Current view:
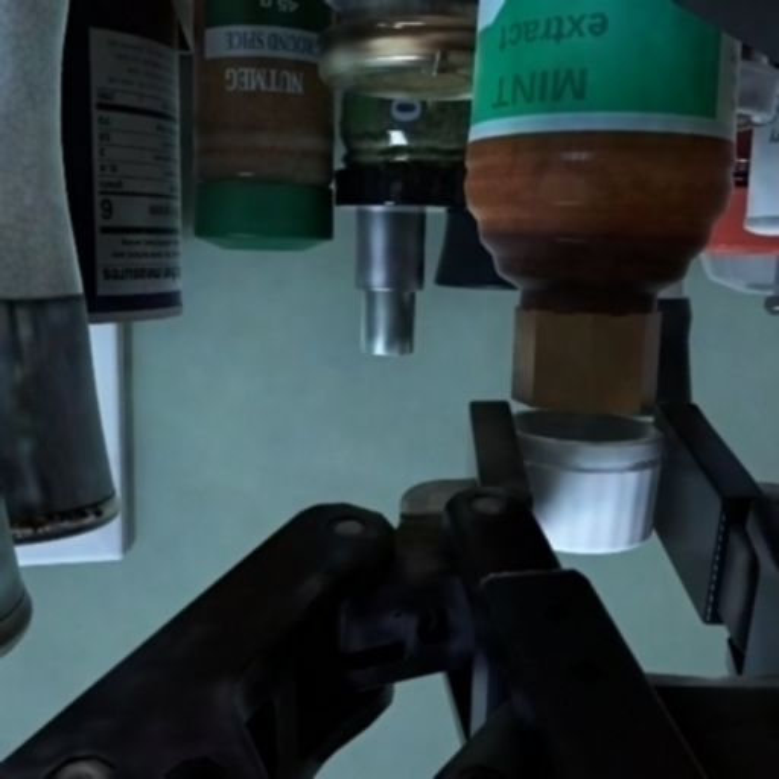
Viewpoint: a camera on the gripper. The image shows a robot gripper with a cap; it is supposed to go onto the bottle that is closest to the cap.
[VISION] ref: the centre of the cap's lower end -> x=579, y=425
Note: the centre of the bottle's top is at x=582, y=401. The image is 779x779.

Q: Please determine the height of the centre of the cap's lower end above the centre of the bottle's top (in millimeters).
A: 4.4

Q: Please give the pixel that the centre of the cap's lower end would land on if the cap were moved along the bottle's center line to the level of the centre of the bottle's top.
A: x=580, y=400

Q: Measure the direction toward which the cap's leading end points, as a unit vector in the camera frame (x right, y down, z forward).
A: [0.02, -0.98, -0.18]

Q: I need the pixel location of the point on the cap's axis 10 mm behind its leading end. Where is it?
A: x=576, y=479

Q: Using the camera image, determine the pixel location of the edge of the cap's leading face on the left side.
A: x=494, y=419
